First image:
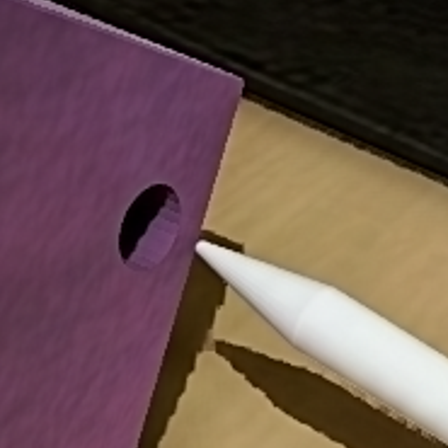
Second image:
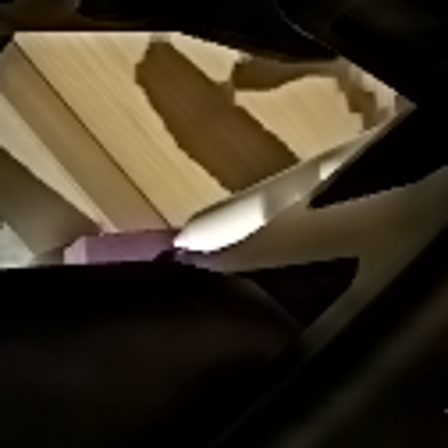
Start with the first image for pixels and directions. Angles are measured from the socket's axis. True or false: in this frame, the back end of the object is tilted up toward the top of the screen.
False
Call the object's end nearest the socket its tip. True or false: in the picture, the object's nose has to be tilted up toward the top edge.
False
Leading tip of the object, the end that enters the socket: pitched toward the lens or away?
Toward the lens
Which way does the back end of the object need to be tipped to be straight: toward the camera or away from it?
The back end needs to be tipped toward the camera.
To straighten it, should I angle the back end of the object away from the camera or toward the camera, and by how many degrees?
Toward the camera, 5 degrees
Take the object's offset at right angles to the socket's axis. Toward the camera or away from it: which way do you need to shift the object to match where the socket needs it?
Toward
